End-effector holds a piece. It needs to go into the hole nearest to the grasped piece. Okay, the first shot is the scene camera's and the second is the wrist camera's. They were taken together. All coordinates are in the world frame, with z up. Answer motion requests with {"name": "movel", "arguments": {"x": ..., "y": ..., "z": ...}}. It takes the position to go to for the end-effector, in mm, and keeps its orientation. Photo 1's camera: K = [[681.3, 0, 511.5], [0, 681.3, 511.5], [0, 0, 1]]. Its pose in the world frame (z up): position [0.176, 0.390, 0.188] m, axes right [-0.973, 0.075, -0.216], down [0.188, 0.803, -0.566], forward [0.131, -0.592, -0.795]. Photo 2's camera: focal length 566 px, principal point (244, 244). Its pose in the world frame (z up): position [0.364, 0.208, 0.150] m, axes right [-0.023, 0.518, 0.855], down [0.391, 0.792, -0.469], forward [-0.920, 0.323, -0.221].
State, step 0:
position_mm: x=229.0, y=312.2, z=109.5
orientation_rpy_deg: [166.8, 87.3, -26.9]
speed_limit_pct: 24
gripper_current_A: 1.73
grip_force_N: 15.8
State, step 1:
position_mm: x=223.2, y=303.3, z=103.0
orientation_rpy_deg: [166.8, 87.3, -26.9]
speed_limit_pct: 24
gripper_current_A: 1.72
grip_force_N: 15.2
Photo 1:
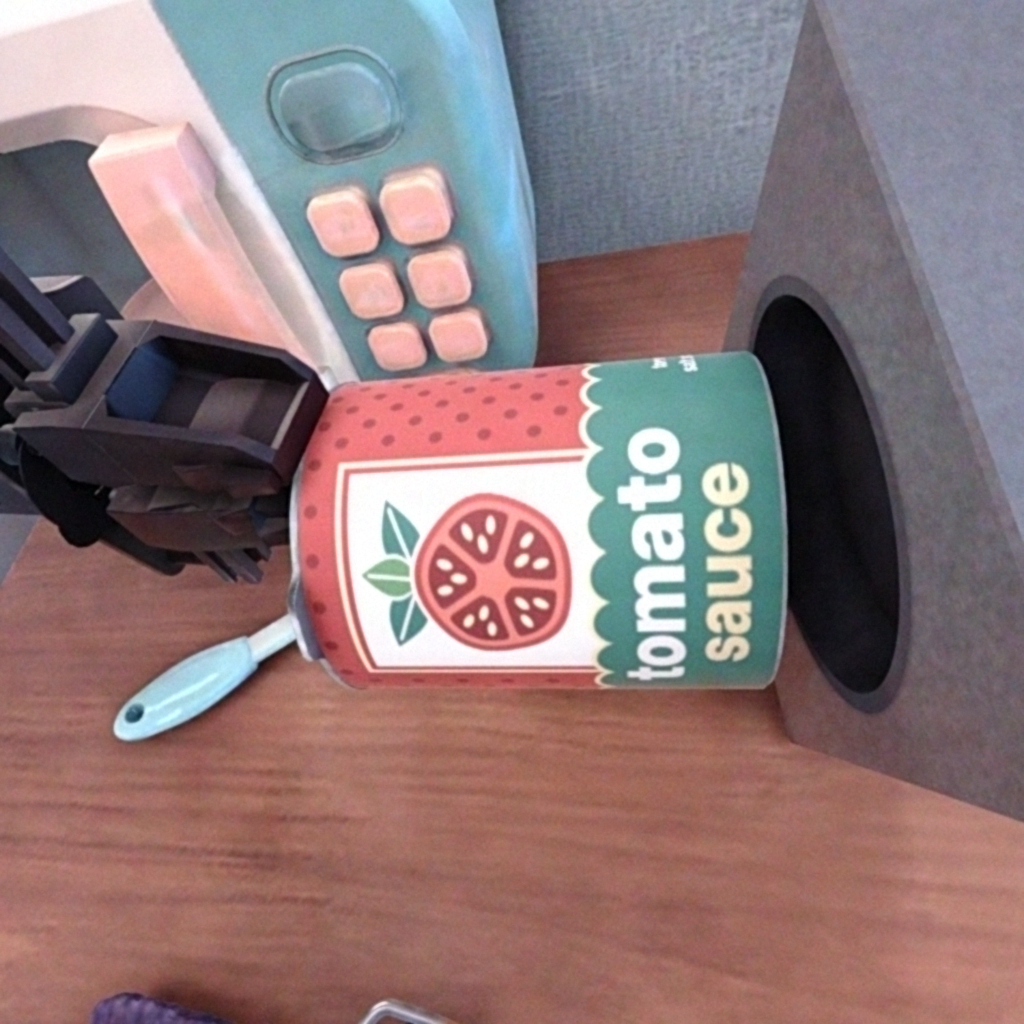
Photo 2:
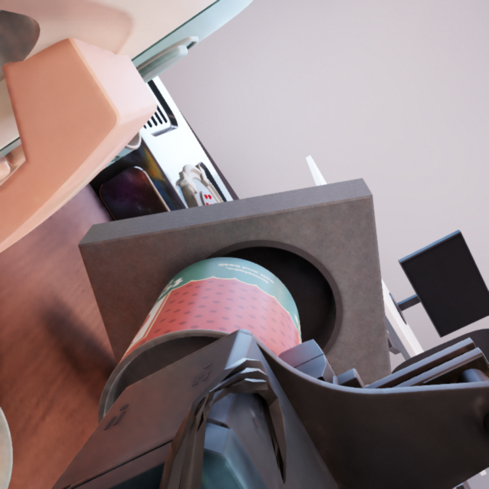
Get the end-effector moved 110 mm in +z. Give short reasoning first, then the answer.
Now at x=223.2, y=303.3, z=103.0
Move by x=0.0, y=0.0, z=110.0
x: 223.2 + 0.0 = 223.2
y: 303.3 + 0.0 = 303.3
z: 103.0 + 110.0 = 213.0
=> {"name": "movel", "arguments": {"x": 223.2, "y": 303.3, "z": 213.0}}
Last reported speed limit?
24%
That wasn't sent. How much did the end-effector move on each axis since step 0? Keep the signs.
x=-5.8, y=-8.9, z=-6.5
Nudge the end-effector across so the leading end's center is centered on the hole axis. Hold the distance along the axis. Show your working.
Now at x=223.2, y=303.3, z=103.0
Move by x=0.0, y=6.1, z=14.2
x: 223.2 + 0.0 = 223.2
y: 303.3 + 6.1 = 309.4
z: 103.0 + 14.2 = 117.2
=> {"name": "movel", "arguments": {"x": 223.2, "y": 309.4, "z": 117.2}}
